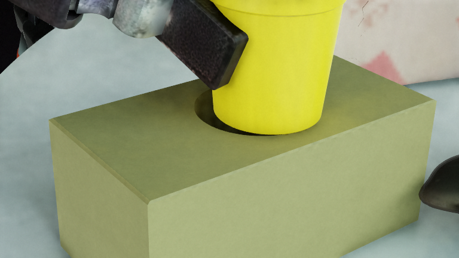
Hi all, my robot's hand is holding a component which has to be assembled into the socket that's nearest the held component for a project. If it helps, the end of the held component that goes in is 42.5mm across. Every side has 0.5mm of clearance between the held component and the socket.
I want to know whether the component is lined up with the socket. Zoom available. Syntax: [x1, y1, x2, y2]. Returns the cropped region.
[90, 0, 330, 240]
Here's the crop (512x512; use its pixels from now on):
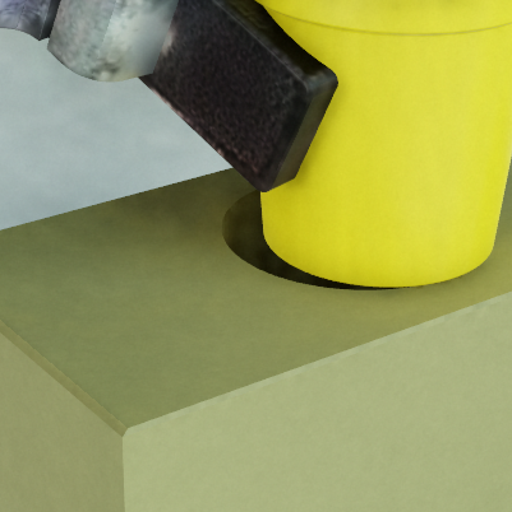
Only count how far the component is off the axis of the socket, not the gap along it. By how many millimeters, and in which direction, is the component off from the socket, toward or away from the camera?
3 mm toward the camera
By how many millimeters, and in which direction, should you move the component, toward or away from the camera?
3 mm away from the camera
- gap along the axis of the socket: 1 mm
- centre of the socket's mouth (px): (356, 227)
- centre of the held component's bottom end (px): (378, 234)
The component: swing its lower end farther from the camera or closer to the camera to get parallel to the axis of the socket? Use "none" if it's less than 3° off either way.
none
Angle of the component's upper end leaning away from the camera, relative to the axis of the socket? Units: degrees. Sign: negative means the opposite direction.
0
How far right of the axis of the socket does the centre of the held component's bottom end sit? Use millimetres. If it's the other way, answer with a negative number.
4
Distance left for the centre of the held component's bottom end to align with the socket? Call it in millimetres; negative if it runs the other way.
4
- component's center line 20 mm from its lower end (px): (385, 118)
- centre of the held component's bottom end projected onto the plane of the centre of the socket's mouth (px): (378, 237)
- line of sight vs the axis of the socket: 65°
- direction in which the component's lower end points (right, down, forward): [-0.03, 0.89, 0.46]
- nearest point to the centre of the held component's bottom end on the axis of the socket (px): (356, 224)
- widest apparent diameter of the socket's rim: 270 px
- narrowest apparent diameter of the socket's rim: 115 px
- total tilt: 1°
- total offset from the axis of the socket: 5 mm
